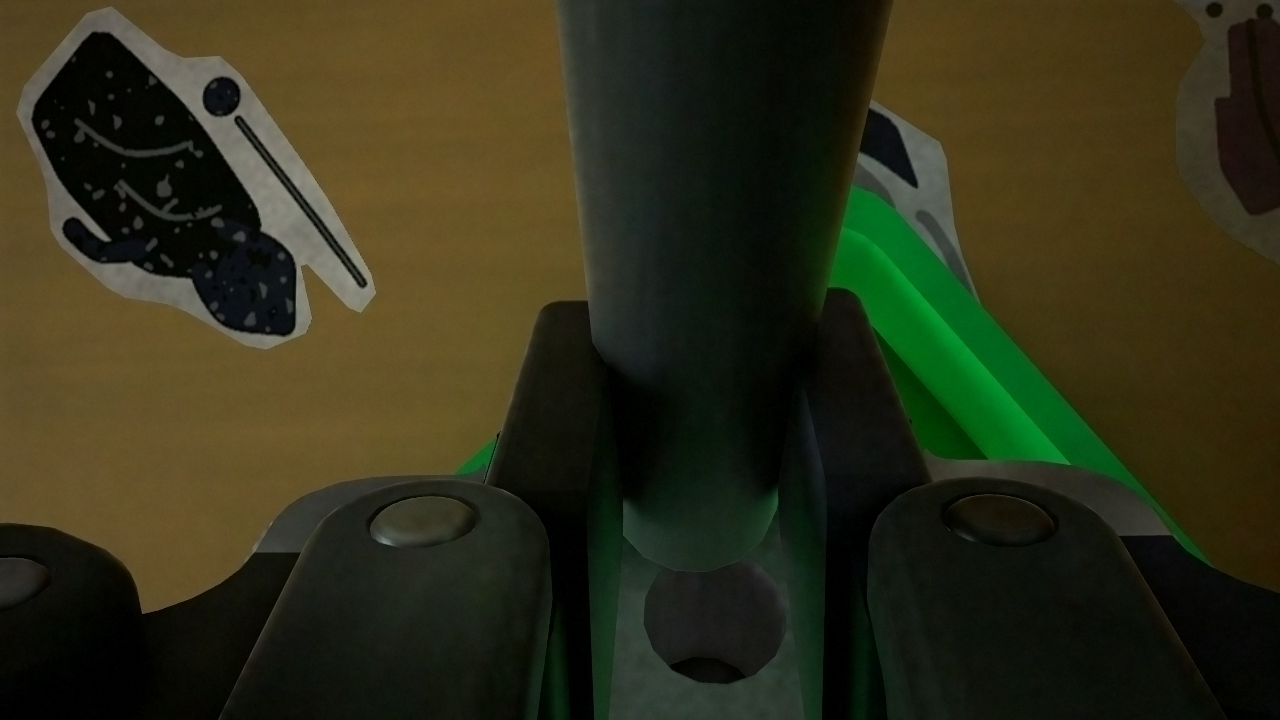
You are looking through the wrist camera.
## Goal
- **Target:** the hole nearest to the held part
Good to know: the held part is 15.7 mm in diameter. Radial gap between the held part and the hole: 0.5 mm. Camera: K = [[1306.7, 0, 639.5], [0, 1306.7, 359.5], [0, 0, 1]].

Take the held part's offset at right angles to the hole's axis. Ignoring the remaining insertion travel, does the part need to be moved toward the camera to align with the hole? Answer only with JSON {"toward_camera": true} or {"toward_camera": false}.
{"toward_camera": false}
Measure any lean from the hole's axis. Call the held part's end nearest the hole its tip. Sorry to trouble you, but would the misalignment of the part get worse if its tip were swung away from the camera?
Yes
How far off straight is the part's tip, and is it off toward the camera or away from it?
8°, away from the camera
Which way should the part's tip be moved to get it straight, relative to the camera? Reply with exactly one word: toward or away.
toward
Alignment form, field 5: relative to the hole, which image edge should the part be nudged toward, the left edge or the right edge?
Right edge
